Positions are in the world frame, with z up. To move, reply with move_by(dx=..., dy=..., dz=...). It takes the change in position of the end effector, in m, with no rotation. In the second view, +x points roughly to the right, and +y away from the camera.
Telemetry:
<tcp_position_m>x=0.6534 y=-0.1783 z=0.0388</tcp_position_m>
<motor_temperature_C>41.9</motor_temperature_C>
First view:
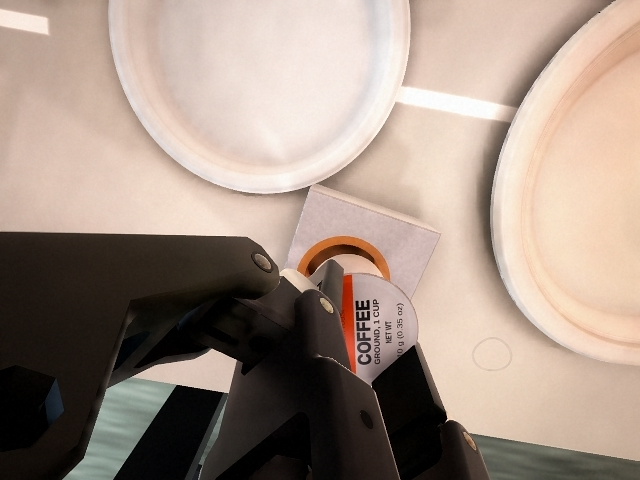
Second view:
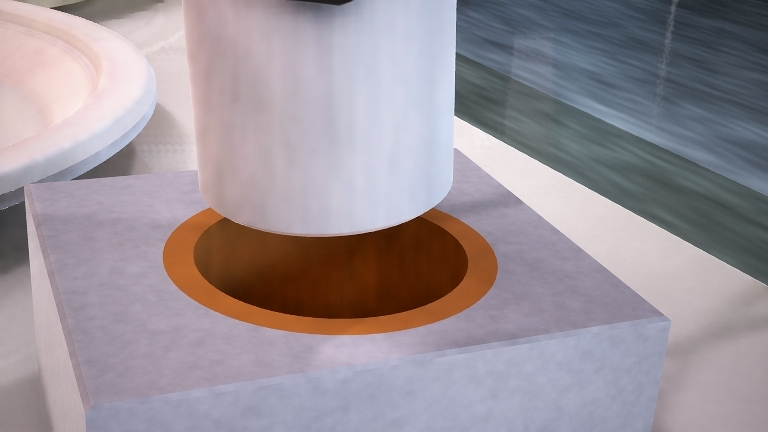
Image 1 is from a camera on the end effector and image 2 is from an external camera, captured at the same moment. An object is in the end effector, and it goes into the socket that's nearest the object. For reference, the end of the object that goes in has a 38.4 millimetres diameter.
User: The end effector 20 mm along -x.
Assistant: move_by(dx=-0.0200, dy=0.0000, dz=0.0000)
